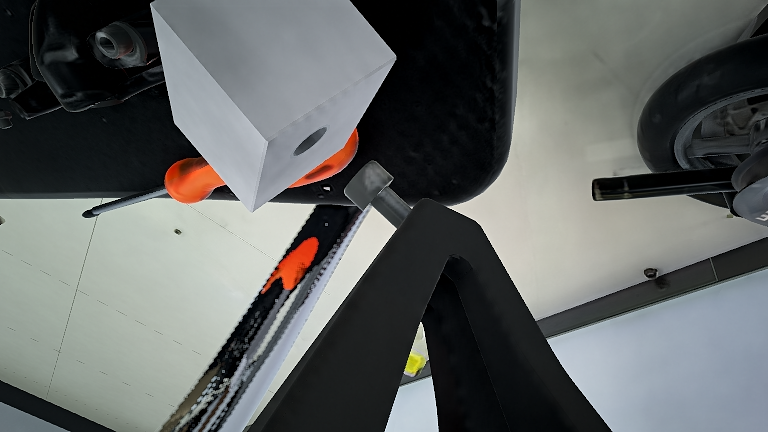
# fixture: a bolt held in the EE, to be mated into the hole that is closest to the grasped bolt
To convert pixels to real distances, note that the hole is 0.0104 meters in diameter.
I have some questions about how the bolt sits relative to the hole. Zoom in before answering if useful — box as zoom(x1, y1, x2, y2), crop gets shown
zoom(220, 60, 420, 260)
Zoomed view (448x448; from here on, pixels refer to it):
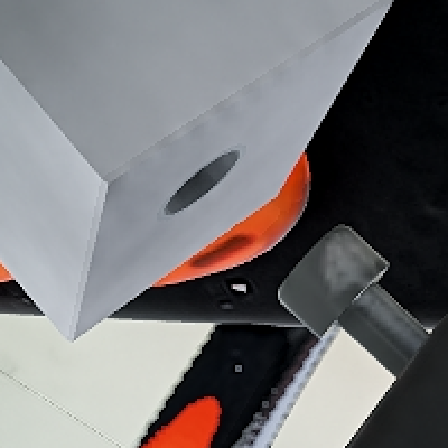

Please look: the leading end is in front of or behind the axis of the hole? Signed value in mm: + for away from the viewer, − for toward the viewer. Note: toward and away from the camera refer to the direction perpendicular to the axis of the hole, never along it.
-10.6

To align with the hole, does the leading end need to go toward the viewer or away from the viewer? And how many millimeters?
10.6 mm away

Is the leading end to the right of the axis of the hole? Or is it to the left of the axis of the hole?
right

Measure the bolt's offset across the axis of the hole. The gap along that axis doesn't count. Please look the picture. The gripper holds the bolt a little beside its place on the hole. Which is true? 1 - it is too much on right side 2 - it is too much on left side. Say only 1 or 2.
1

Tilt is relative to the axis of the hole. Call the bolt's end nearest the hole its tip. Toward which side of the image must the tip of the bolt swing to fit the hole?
Right

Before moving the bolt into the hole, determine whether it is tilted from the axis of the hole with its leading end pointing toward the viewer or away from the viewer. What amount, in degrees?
0.9 degrees away

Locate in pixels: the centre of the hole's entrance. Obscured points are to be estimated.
[202, 183]

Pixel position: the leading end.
[309, 259]

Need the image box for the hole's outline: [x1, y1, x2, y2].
[164, 150, 239, 214]

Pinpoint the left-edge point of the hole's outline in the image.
[164, 214]

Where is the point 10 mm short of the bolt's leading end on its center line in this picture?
[385, 330]

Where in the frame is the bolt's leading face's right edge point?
[343, 221]

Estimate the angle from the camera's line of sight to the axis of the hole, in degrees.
77.1

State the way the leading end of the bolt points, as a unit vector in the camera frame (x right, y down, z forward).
[-0.73, -0.68, 0.01]

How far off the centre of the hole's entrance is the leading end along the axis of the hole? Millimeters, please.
14.5 mm

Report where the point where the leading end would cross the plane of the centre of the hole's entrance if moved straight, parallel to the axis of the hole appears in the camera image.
[210, 142]

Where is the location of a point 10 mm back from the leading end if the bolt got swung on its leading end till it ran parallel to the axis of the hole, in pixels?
[376, 339]

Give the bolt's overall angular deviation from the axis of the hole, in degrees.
7.1
